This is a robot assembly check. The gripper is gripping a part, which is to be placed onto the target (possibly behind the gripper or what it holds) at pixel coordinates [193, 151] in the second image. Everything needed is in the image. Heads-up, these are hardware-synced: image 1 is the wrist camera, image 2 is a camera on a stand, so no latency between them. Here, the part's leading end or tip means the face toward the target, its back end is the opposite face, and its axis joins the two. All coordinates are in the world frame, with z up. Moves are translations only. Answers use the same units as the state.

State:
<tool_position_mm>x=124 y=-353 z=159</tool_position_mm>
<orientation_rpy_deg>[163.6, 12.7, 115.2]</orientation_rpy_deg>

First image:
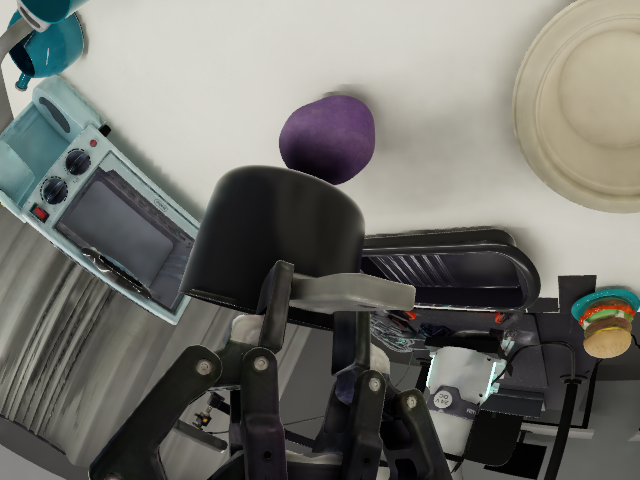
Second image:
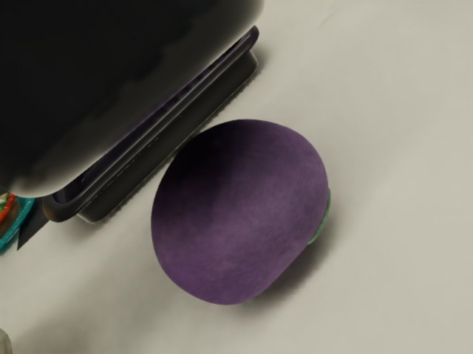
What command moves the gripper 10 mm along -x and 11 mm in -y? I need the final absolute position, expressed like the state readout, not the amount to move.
x=114 y=-364 z=159
